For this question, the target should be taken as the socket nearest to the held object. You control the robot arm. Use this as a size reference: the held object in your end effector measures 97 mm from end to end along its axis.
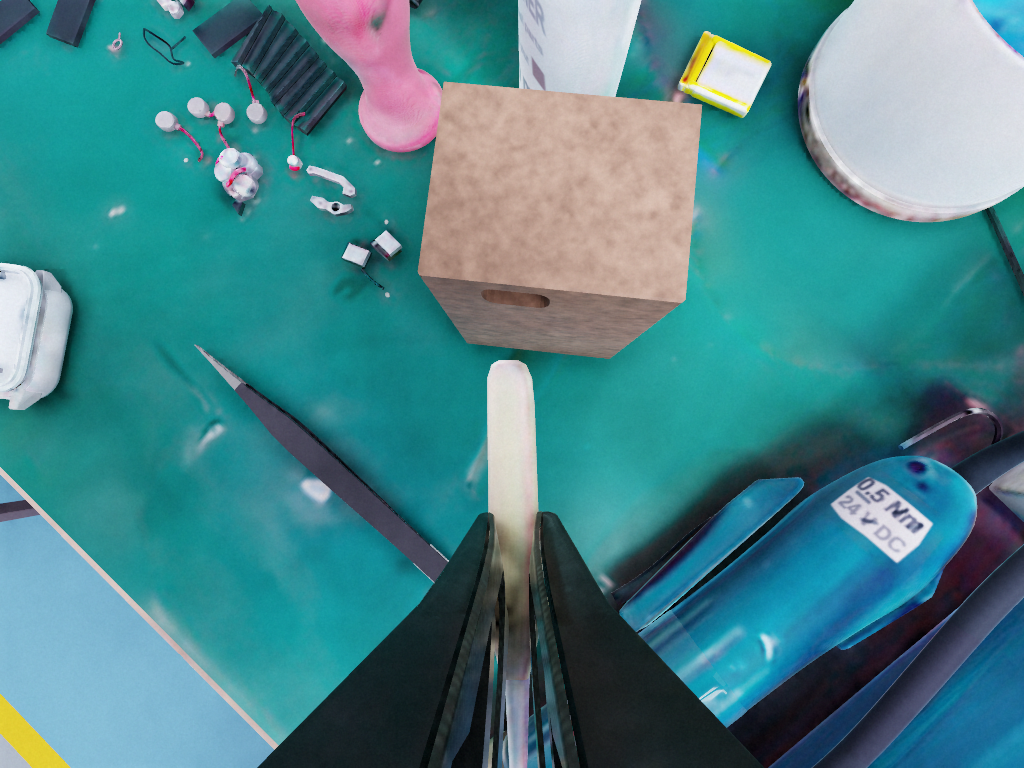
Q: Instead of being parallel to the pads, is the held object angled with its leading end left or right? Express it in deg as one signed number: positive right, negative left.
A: 1
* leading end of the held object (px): x=508, y=360
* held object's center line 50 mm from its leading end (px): x=512, y=594
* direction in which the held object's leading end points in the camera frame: [-0.02, -1.00, 0.07]
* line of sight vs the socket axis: 75 degrees
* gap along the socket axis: 13.7 mm
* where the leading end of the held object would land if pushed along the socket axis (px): x=515, y=299
